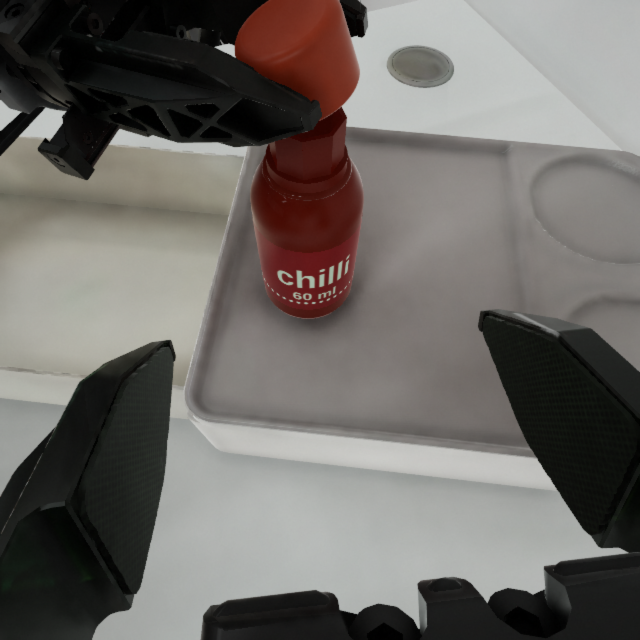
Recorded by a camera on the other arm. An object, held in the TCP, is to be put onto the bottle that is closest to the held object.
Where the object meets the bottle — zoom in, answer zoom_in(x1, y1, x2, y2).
zoom_in(220, 0, 400, 180)
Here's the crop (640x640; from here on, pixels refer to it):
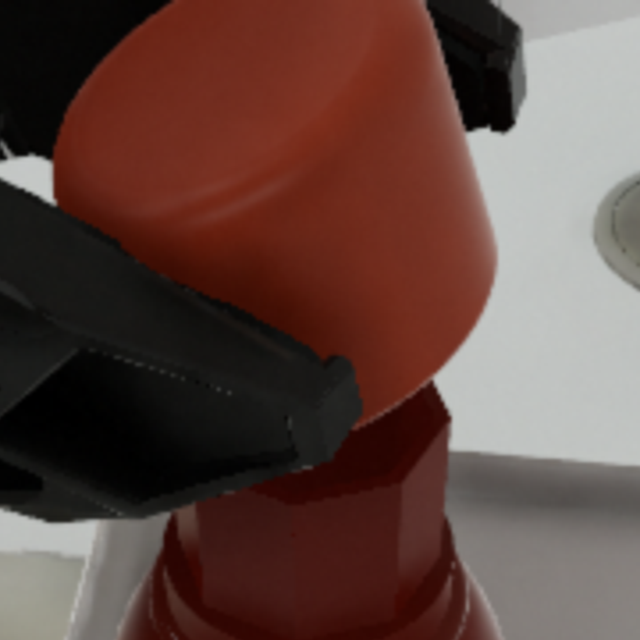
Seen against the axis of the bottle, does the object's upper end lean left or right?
left
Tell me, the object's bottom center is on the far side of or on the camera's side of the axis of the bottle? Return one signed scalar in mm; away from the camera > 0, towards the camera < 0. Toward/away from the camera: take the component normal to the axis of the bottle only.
1.4
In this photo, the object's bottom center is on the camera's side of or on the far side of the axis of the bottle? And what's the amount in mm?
far side, 1.4 mm
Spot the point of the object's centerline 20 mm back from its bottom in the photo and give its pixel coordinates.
(224, 78)
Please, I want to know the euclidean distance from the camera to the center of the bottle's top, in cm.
15.0 cm
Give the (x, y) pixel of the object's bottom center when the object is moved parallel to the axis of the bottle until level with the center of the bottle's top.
(322, 397)
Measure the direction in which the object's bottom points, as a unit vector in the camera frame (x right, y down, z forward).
[0.34, 0.41, 0.85]
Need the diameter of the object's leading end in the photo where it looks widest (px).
374 px
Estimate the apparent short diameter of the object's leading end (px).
223 px
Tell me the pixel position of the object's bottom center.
(322, 315)
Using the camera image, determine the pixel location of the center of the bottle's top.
(309, 407)
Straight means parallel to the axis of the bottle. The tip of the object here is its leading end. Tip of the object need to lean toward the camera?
Yes
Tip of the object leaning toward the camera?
No
